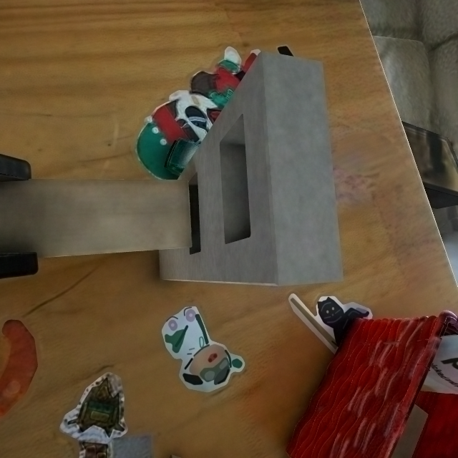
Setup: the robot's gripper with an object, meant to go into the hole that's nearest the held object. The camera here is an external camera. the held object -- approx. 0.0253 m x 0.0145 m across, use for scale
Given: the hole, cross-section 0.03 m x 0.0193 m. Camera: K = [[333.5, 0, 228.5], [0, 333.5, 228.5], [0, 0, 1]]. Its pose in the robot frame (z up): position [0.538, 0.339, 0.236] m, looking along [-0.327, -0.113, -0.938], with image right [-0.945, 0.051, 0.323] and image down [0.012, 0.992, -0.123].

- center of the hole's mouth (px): (193, 215)
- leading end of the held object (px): (186, 214)
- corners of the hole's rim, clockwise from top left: (197, 170), (200, 251), (189, 254), (186, 184)
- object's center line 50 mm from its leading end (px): (40, 219)
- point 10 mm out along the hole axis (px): (167, 215)
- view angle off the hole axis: 77 degrees
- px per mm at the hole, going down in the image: 2.5
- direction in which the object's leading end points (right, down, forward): [0.93, -0.05, 0.36]
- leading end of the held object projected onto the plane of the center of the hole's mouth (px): (193, 214)
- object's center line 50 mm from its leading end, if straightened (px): (41, 214)
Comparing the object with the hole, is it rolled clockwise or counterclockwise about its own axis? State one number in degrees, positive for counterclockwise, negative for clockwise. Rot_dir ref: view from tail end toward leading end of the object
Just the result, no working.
-5
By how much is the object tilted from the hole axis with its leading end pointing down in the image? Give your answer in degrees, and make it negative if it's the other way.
-2
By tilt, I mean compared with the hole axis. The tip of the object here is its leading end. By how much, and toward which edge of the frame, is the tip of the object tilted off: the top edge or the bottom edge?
2° toward the top edge
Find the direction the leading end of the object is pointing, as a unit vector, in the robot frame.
[-1.00, -0.04, -0.03]
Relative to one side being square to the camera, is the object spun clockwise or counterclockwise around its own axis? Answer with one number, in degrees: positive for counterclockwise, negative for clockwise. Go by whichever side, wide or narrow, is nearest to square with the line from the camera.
4
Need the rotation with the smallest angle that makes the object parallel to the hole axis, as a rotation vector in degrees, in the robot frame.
[0, 2, -2]
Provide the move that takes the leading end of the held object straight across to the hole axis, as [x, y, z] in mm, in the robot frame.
[0.0, 0.1, 0.0]
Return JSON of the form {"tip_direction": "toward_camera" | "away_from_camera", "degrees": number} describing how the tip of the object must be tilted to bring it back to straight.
{"tip_direction": "toward_camera", "degrees": 2}
